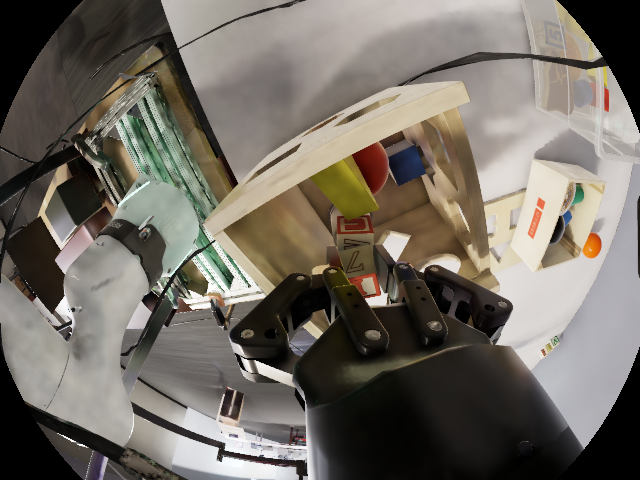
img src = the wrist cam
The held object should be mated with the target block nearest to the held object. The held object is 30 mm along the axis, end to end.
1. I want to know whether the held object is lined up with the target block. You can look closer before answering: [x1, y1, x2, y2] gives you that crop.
[320, 210, 420, 310]
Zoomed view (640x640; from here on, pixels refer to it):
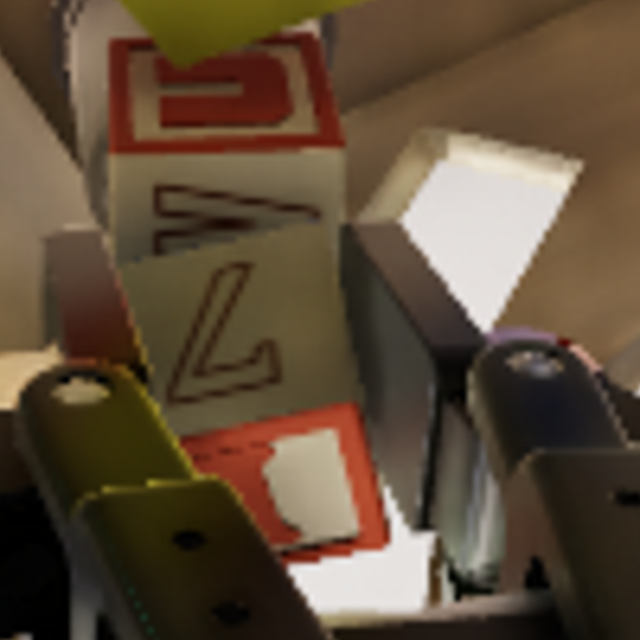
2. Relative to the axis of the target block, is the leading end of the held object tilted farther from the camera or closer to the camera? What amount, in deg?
Closer, 7°
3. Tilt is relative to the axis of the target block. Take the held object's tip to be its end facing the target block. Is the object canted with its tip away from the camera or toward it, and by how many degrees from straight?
Tip toward the camera, 7°
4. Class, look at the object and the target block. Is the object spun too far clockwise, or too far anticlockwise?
anticlockwise
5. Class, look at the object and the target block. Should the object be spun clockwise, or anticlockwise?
clockwise
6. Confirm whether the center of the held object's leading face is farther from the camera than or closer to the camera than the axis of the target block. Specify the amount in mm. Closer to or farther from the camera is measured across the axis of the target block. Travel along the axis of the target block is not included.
Farther, 9.8 mm
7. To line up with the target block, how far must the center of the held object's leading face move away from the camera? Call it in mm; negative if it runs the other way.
-9.8
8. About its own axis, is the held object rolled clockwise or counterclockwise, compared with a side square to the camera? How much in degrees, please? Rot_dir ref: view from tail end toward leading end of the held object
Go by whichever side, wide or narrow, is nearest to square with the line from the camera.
Counterclockwise, 7°
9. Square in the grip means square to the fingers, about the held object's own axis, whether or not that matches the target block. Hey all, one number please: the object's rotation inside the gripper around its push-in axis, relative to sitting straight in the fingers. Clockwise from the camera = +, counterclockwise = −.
-19°
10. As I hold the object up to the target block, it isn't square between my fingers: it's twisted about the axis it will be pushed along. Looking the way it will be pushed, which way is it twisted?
Counterclockwise
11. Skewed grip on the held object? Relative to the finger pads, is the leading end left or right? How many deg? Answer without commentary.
Right, 4°
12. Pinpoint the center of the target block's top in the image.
(227,248)
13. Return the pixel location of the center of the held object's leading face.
(233,321)
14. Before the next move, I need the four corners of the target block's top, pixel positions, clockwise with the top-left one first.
(106,152), (350,145), (336,334), (114,341)
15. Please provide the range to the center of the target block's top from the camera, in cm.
19.2 cm
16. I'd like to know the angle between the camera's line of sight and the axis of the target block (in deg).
37°
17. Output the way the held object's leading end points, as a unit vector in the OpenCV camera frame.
[0.02, -0.66, 0.75]
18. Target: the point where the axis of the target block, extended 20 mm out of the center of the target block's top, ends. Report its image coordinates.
(238,349)
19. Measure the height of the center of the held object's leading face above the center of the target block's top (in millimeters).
3.0 mm
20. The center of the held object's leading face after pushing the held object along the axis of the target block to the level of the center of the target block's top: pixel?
(231,306)
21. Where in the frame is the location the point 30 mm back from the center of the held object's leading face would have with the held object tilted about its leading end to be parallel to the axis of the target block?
(249,486)
